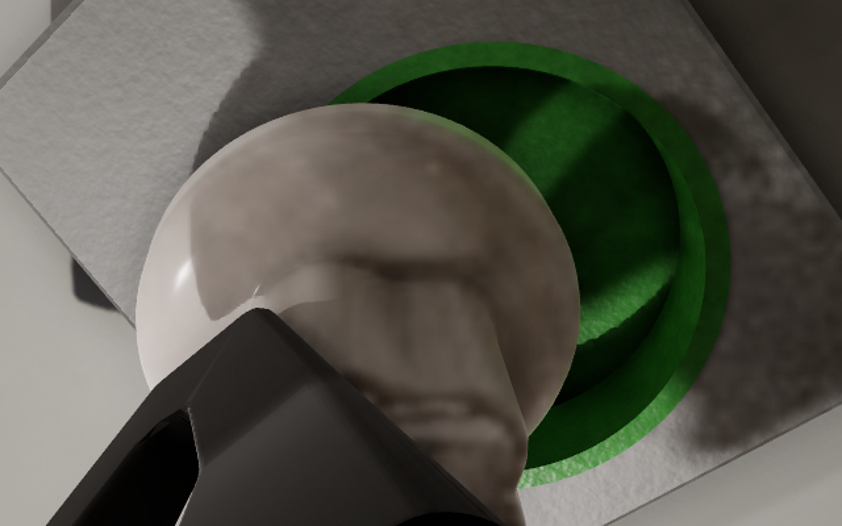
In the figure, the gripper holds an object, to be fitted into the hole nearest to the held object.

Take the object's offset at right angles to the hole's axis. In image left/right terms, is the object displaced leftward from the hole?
Yes
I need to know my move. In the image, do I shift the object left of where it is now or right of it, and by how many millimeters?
Right of it, 13.5 mm
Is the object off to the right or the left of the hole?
It's off to the left.
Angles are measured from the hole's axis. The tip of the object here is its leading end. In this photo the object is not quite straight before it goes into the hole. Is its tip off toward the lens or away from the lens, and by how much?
Toward the lens, 8°
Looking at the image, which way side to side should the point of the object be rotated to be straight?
Right
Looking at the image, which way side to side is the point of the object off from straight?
Left
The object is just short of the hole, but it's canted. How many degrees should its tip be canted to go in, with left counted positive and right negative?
-14°
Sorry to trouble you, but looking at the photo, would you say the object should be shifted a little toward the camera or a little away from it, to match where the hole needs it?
toward
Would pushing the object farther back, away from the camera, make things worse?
Yes
